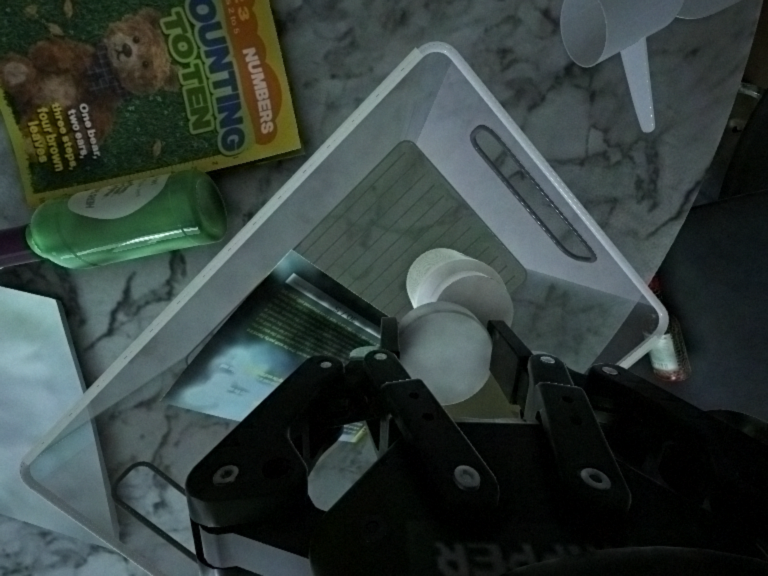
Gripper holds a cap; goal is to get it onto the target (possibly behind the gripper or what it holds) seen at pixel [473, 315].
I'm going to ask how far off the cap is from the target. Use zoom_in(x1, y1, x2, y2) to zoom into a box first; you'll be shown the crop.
zoom_in(320, 220, 560, 460)
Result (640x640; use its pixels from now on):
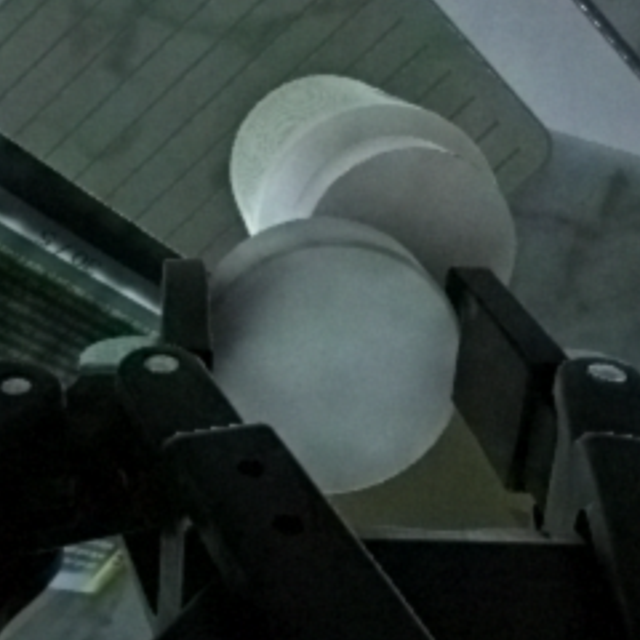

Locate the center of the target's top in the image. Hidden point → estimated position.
[409, 254]

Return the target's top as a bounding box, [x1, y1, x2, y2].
[301, 148, 517, 355]

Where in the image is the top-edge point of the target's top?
[415, 146]

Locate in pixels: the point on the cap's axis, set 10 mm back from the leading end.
[324, 359]

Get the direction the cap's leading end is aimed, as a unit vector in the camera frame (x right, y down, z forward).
[-0.01, -0.22, 0.98]

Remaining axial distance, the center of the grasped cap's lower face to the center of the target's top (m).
0.0043 m

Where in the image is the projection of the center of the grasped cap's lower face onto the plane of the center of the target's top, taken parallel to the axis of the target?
[310, 329]

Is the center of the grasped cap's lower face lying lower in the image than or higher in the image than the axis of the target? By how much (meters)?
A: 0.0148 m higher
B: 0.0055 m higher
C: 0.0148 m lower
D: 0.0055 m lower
C

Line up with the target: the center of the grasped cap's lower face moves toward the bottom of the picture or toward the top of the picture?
up

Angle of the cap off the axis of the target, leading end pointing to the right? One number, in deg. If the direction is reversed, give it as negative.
+1
